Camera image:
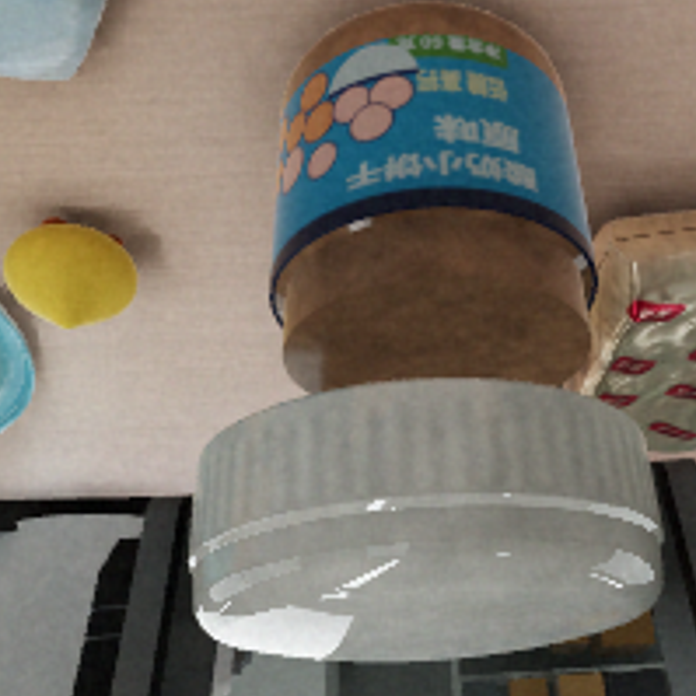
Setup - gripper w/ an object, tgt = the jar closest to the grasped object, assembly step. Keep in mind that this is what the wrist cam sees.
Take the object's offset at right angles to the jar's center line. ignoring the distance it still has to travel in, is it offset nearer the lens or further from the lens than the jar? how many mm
nearer the lens, 21.9 mm

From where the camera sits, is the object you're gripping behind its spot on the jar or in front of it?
In front

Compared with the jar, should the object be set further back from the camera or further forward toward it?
Further back

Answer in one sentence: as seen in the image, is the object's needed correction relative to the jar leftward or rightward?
Its needed correction is rightward.

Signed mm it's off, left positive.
3.7 mm
